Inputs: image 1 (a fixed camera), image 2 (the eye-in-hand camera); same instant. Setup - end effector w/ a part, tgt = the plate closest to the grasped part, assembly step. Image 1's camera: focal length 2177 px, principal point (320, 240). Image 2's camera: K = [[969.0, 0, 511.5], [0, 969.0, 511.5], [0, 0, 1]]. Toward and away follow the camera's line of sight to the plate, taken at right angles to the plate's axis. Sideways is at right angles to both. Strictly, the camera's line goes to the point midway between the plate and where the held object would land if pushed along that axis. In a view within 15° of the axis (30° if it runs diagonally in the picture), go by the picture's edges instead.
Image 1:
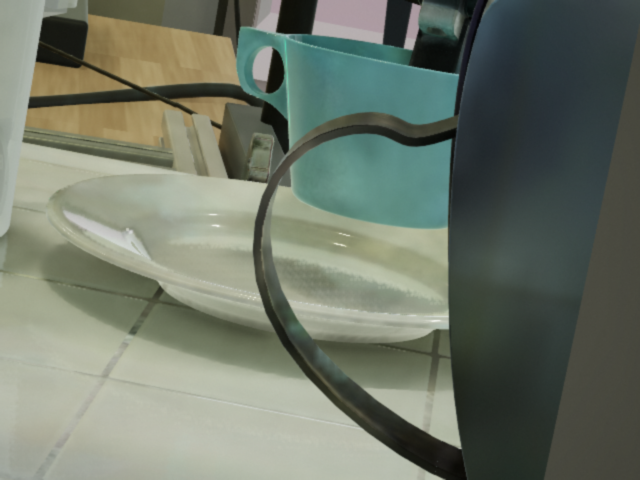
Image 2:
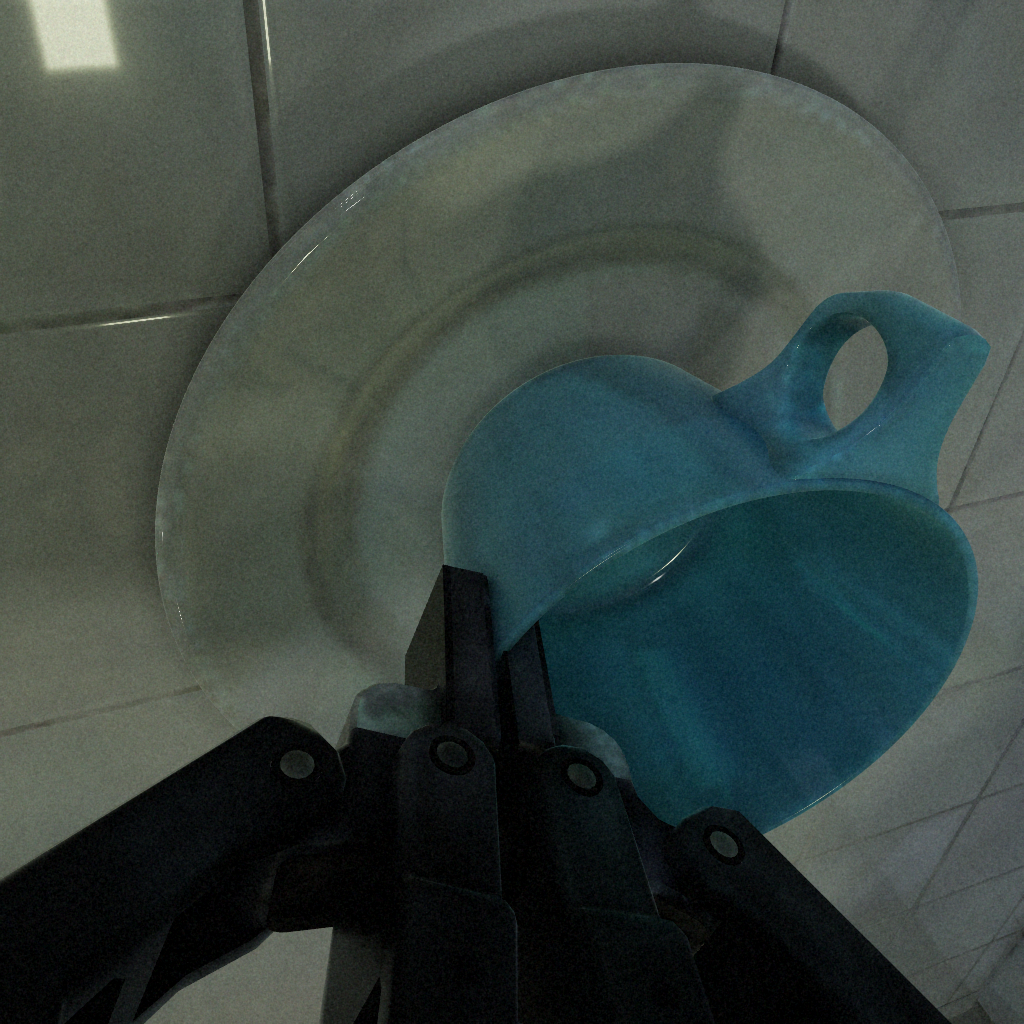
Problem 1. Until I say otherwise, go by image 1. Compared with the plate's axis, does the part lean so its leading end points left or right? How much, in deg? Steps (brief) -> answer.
Leading end at (372, 211)
50 mm back along its center line: (397, 92)
If it were straight, that would be at (395, 92)
The difference has a component of 2.4 px right
At about 2.47 px/mm, that's 2.4 / 2.47 = 1.0 mm
Its tail end leans asin(1.0 / 50) = 1° that way, so its leading end points left
=> 1° left
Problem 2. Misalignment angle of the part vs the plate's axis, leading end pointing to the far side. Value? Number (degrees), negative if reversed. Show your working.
If it were straight, the part would be seen about 78° from end-on
It's seen about 81° from end-on
Its tail end leans 81 - 78 = 3° to the far side, so its leading end points to the near side
=> -3
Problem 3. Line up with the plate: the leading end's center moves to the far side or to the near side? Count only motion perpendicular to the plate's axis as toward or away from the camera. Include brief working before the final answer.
Image 1: leading end at (372, 211), plate at (310, 243)
Image 2: leading end at (589, 487), plate at (603, 513)
Let g be the gap along the axis, d the offset away from image 1's camera, and s the offset to the right in image 1
s ≈ 22.6 mm
In image 1 it looks 17.4 mm out along the axis: 0.98 g + 0.22 d = 17.4
In image 2 it looks 0.8 mm across the axis (right is positive): -0.86 d + 0.51 s = 0.8
Solving: g = 15.0 mm, d = 12.5 mm
=> near side
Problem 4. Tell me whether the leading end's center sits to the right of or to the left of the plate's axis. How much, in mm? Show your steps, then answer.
Leading end at (372, 211), plate at (310, 243)
Gap along the axis ≈ 15.1 mm
Pushed straight in, it lands at (366, 246)
Its miss has a component of 55.3 px right
Scale that way ≈ 2.45 px/mm
Offset = 55.3 / 2.45 = 22.6 mm
=> 22.6 mm right
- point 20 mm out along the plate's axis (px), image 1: (319, 195)
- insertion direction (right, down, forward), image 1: [-0.17, 0.96, 0.22]
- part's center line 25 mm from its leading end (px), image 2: (634, 558)
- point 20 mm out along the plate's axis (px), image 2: (639, 564)
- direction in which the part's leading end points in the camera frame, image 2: [-0.31, -0.59, 0.75]
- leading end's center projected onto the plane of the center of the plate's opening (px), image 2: (562, 449)
